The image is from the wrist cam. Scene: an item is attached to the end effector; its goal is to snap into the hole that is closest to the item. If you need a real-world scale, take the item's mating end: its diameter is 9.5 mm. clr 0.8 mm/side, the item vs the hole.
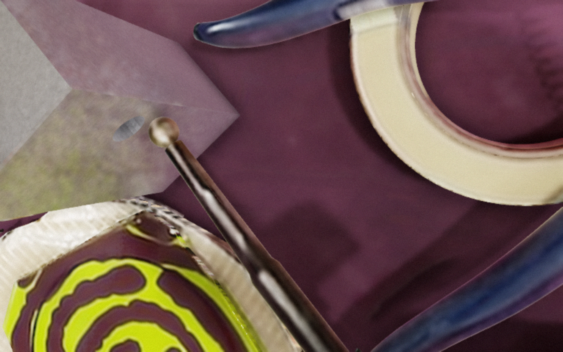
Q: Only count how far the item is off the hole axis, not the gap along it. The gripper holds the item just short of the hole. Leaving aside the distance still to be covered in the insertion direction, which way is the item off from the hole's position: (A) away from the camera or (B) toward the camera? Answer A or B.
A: A

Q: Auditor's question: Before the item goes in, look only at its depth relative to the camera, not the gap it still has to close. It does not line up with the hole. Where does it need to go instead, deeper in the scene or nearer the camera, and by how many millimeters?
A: Nearer the camera, 6.6 mm

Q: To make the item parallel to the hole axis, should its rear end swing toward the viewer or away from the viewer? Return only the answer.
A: toward

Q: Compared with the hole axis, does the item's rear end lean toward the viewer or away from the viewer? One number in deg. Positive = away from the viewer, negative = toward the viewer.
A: 3

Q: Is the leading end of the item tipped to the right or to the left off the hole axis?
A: right
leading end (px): (154, 120)
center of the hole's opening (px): (129, 128)
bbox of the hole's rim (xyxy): [112, 116, 144, 141]
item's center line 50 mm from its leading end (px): (251, 248)
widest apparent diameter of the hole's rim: 38 px
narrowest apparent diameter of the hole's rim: 15 px
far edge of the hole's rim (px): (133, 134)
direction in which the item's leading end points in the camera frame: [-0.61, -0.79, 0.10]
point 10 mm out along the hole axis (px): (149, 154)

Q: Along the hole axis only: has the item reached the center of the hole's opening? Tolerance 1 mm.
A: yes
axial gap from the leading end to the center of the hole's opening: 0.1 mm
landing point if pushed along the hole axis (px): (154, 119)
